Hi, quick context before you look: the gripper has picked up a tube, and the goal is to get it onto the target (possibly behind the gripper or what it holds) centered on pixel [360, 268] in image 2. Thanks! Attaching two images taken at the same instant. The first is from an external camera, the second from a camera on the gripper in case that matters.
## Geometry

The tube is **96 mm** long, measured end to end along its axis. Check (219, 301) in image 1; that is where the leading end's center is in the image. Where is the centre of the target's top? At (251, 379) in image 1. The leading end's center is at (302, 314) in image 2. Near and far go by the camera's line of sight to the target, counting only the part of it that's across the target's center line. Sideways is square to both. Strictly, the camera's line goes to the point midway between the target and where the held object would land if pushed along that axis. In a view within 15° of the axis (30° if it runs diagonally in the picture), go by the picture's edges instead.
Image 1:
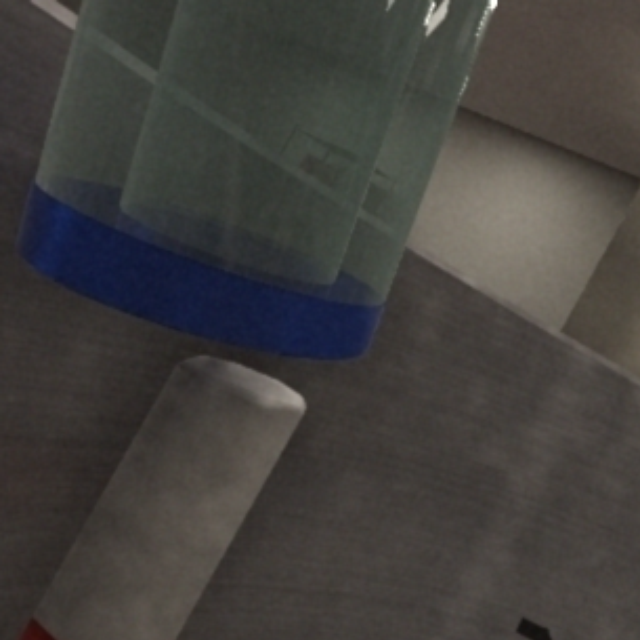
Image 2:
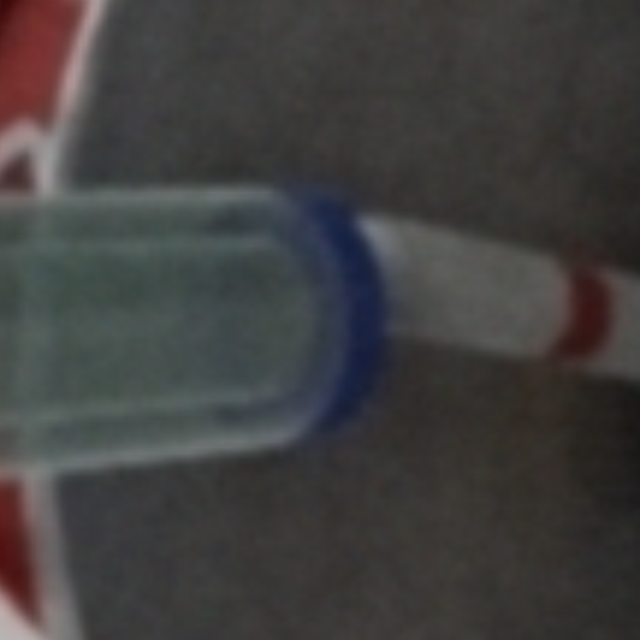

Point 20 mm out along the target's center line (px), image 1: (341, 223)
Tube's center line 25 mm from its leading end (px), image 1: (299, 57)
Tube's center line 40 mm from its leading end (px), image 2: (2, 334)
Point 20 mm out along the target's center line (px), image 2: (228, 238)
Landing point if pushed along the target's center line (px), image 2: (346, 323)
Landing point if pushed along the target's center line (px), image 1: (185, 360)
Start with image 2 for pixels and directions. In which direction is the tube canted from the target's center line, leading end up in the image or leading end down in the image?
Up
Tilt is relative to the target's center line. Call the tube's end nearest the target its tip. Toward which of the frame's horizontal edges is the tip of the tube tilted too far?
Toward the top edge
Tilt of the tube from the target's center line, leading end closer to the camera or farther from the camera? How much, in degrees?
Farther, 1 degree
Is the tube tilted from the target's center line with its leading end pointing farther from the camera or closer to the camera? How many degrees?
Farther, 1 degree
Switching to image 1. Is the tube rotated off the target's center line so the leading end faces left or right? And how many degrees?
Right, 9 degrees
